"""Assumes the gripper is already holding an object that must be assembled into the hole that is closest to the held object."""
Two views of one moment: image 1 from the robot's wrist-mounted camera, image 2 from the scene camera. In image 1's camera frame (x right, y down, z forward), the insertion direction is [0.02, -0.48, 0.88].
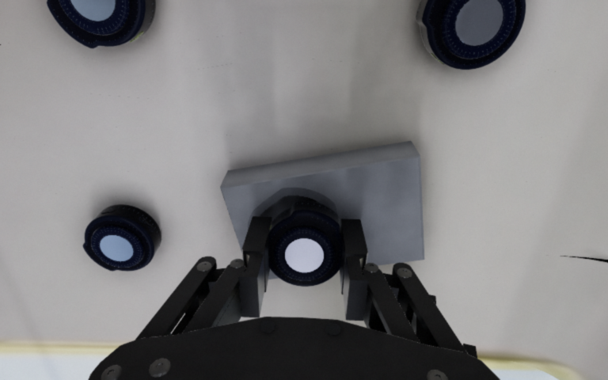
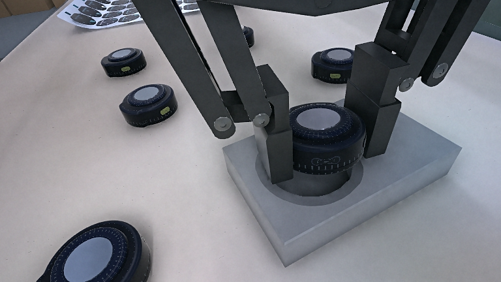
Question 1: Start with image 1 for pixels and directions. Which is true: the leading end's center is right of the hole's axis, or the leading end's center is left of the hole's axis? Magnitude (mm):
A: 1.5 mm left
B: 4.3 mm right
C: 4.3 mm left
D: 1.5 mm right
B

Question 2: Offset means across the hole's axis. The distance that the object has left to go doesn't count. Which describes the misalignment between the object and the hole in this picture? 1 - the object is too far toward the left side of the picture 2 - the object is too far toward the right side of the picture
2

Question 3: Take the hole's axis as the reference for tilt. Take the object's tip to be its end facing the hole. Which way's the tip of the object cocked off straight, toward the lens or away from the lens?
Away

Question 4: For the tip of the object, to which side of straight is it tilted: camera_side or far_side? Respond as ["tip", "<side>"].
["tip", "far_side"]

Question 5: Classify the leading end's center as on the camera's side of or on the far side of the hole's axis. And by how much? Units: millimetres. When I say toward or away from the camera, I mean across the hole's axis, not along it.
Camera's side, 0.6 mm

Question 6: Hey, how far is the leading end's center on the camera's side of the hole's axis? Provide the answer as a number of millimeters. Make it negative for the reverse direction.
+0.6

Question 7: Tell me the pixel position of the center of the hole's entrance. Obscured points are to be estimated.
(295, 231)

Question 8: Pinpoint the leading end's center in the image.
(306, 237)

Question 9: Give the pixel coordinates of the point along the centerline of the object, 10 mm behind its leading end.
(305, 250)

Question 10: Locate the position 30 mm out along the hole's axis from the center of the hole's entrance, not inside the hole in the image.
(291, 284)

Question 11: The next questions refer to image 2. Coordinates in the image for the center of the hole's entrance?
(306, 160)

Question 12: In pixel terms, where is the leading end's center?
(318, 146)

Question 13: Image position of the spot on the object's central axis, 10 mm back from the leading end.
(317, 122)

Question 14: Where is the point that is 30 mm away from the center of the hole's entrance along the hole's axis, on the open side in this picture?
(310, 87)

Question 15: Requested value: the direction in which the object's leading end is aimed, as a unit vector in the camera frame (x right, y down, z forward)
[0.15, 0.83, 0.54]

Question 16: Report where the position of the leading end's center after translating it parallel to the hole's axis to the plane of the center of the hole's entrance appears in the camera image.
(317, 156)

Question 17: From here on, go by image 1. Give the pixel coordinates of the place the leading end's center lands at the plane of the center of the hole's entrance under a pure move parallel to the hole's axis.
(306, 230)

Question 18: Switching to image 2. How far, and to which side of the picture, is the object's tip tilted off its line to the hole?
4° to the right
